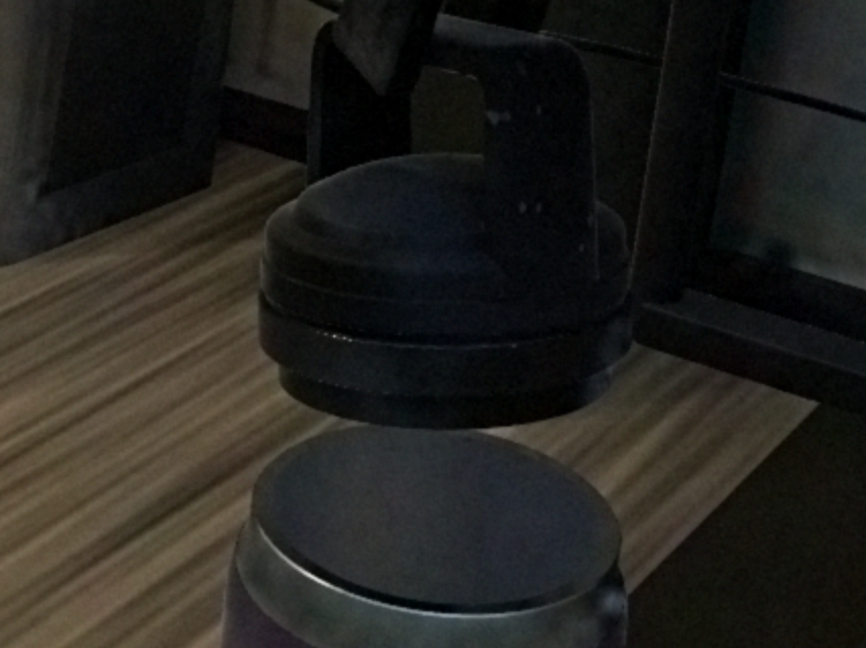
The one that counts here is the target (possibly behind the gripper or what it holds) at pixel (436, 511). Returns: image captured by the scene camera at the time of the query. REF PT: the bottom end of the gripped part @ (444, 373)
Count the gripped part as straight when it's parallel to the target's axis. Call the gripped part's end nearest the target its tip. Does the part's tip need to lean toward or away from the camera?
It needs to lean away from the camera.
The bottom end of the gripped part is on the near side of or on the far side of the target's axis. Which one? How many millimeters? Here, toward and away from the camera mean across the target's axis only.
far side, 9 mm
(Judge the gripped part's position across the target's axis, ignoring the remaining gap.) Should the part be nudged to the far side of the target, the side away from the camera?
No
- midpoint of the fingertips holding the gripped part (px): (426, 62)
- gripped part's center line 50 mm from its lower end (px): (444, 139)
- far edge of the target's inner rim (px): (445, 432)
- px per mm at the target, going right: 4.8
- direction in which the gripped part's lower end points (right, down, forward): [0.01, 0.97, 0.24]
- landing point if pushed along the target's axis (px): (430, 489)
